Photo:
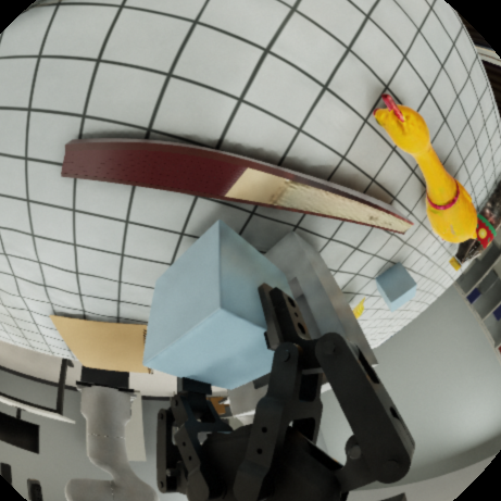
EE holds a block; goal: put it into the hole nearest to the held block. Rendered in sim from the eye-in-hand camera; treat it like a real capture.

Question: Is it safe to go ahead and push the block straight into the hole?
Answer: Not yet. Swing the block's rear end 9° down in the image, pivoting on its leading end. Move the block 0.7 mm up in the image. Then slide it straight in.
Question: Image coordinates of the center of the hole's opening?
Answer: (276,334)
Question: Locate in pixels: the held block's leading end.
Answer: (259,331)
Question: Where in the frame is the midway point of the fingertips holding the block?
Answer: (226,324)
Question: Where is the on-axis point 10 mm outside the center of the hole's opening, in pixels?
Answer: (268,332)
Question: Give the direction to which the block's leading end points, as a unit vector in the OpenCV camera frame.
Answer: [0.69, 0.52, 0.50]
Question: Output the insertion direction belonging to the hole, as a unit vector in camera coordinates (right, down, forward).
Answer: [0.73, 0.39, 0.57]
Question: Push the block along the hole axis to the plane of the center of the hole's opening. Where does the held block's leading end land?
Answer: (276,335)
